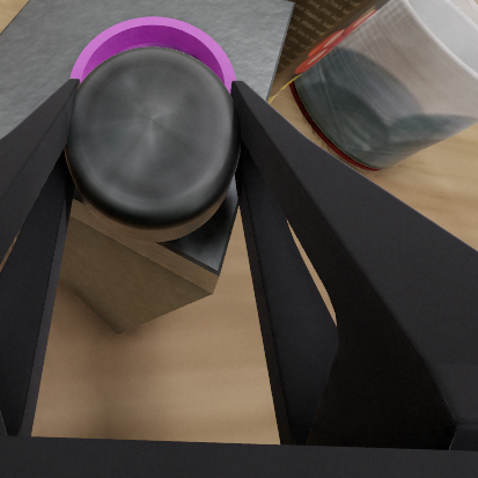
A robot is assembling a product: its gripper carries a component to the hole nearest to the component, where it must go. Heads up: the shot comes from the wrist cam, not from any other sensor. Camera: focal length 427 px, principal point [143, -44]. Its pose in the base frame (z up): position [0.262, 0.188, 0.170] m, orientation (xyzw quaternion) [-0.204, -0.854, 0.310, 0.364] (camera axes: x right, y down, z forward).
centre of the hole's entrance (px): [152, 82]
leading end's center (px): [152, 146]
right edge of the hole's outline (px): [224, 79]
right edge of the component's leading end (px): [233, 143]
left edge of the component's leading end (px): [71, 150]
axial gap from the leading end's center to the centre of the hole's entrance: 12.1 mm
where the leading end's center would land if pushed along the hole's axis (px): [153, 165]
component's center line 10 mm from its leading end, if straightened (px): [151, 129]
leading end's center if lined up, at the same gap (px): [151, 61]
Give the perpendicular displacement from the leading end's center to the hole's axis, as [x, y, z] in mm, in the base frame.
[-16.3, -19.8, 1.7]
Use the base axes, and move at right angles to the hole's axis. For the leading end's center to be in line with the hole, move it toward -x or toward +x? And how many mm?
-x, 16.3 mm
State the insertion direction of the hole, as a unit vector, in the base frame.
[-0.44, 0.29, -0.85]
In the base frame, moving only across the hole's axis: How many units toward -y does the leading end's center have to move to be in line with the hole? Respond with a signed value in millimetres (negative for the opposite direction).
+19.8
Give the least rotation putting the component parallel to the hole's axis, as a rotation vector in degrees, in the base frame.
[3, -2, -2]
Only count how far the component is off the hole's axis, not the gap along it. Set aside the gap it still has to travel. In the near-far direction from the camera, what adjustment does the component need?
Move it farther from the camera.
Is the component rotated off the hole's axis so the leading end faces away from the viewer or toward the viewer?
away
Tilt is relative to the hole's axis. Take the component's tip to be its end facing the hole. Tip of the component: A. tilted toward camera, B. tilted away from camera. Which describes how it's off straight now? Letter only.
B
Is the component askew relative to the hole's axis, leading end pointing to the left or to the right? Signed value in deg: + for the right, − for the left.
-1
